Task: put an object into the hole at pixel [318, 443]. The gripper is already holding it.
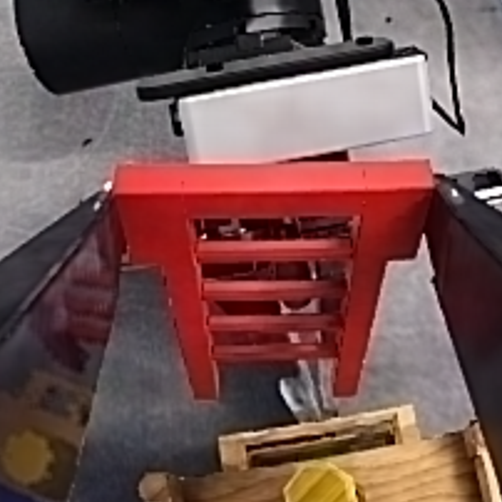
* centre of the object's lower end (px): (275, 394)
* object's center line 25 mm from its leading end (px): (274, 358)
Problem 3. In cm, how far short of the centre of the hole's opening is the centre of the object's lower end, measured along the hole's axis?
Can't tell exactly when looking along the axis: roughly 1.20 to 3.60 cm. A look from the side would settle it.
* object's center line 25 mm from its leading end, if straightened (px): (264, 374)
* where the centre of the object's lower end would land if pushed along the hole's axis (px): (281, 406)
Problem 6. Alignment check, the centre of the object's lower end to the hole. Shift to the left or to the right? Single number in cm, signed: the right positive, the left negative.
1.14
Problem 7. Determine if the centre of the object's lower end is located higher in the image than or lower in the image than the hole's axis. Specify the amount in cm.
1.20 cm higher
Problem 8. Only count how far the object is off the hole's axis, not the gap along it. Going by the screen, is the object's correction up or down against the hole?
The correction is down on the screen.
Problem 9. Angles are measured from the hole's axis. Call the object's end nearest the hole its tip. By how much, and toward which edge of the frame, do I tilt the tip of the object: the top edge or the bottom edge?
10° toward the top edge
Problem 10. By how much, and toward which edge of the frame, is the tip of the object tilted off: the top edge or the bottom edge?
10° toward the bottom edge
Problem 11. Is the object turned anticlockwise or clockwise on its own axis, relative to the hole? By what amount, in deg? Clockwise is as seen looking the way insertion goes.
6° clockwise
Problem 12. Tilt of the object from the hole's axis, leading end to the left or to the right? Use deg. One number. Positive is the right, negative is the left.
-6
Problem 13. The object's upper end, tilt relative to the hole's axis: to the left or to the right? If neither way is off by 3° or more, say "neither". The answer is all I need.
right
